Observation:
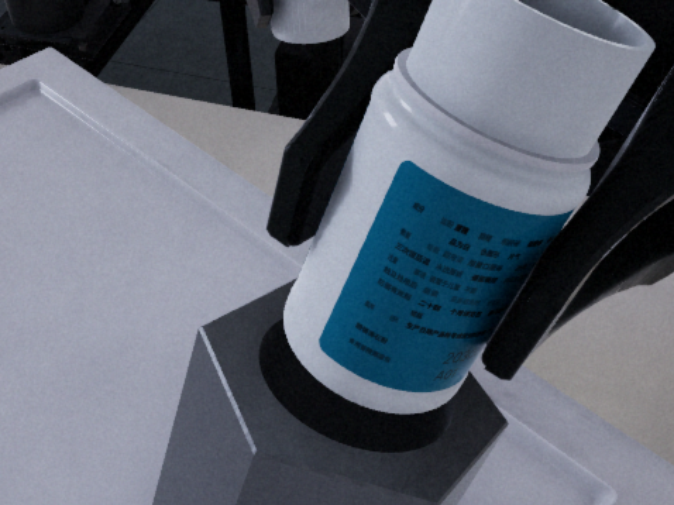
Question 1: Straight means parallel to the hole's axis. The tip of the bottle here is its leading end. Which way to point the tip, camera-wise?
Toward the camera.
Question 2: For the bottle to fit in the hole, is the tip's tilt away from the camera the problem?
Yes
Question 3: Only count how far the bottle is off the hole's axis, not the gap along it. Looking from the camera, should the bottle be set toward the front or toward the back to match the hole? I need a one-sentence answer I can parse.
It should be set toward the back.
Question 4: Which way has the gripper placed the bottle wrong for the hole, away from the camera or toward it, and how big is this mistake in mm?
Toward the camera, 2 mm.
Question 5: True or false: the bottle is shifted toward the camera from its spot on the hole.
True
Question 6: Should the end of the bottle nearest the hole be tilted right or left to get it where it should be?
right
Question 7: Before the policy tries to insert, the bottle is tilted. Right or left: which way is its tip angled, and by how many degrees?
Left, 3 degrees
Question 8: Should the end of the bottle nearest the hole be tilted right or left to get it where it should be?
right
